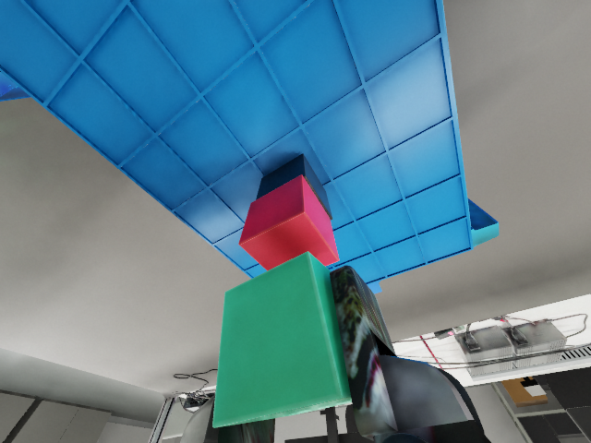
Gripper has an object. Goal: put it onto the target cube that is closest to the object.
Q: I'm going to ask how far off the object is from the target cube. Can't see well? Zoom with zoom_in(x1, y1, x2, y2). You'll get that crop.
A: zoom_in(90, 123, 410, 443)
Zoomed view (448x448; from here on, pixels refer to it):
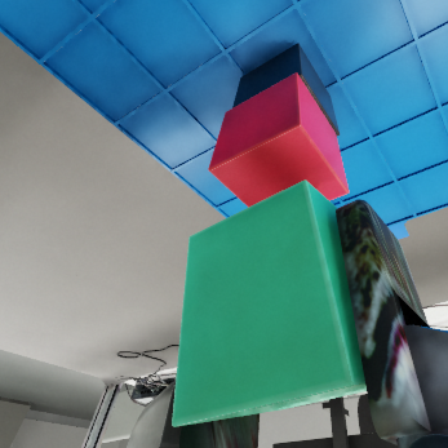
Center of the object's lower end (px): [282, 232]
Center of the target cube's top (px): [281, 182]
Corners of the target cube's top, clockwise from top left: [206, 170], [300, 123], [350, 193], [267, 226]
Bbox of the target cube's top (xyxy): [206, 123, 350, 226]
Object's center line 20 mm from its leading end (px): [294, 314]
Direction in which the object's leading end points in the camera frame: [-0.15, -0.71, 0.69]
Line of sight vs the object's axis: 64.1°
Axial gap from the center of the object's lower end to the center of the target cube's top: 21 mm
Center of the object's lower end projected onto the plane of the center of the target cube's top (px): [283, 177]
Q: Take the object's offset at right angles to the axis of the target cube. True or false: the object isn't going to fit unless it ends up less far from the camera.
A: False
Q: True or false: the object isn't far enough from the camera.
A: True
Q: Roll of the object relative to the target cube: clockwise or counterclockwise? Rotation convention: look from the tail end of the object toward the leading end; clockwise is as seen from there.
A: Counterclockwise
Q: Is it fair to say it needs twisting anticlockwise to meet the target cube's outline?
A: No
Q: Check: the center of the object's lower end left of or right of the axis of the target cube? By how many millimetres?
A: 1 mm right
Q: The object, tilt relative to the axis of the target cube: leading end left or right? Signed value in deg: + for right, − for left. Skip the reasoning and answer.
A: -8.2
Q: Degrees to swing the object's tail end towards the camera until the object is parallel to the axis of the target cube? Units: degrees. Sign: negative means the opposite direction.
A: 8.1
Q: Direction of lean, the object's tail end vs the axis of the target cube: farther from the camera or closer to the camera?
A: Farther
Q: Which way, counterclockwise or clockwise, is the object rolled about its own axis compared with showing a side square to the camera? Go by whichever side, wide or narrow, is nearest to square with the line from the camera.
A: Counterclockwise
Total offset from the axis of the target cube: 2 mm
